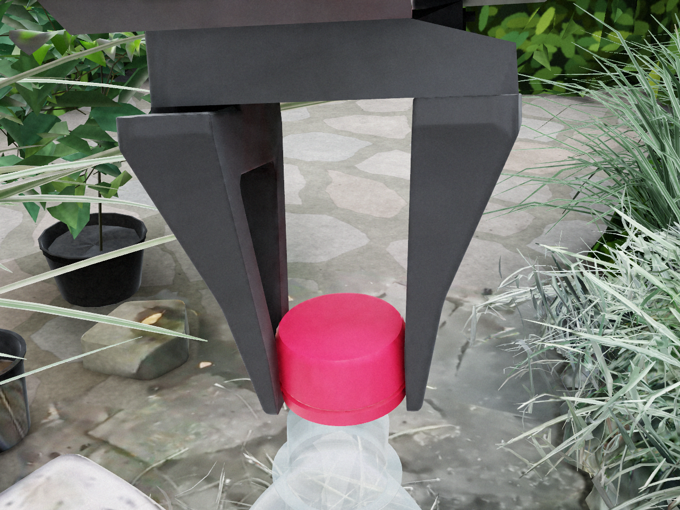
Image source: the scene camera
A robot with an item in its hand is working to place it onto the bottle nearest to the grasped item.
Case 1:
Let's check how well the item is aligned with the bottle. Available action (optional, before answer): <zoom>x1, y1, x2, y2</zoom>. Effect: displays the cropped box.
<zoom>210, 300, 420, 510</zoom>
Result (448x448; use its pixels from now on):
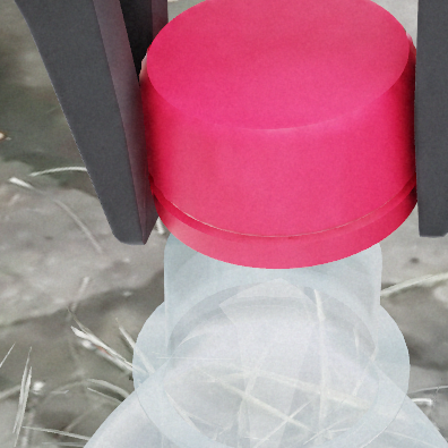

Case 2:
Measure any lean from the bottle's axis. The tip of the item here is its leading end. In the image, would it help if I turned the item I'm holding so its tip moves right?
No

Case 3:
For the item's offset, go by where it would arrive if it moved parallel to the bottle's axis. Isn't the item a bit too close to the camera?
No

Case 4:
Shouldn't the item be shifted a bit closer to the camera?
Yes

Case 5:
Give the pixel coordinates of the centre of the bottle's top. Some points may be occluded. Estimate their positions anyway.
(273, 254)

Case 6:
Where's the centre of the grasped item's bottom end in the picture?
(287, 178)

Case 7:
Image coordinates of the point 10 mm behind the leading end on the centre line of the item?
(281, 108)

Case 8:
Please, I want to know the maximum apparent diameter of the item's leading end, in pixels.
272

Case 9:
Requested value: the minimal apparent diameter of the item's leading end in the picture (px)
168

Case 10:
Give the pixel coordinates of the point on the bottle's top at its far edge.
(275, 185)

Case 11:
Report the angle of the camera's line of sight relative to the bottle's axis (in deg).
50

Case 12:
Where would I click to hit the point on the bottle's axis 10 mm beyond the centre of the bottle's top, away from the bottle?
(274, 184)

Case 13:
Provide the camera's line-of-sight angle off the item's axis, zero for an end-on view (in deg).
53

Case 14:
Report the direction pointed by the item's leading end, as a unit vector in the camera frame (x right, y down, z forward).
[0.07, 0.88, 0.47]

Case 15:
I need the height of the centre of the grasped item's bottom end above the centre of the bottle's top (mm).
5.1

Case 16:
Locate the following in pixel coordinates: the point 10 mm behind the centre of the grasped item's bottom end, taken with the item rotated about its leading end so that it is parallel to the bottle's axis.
(289, 108)

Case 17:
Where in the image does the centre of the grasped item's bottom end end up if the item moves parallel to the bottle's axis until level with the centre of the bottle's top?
(286, 213)
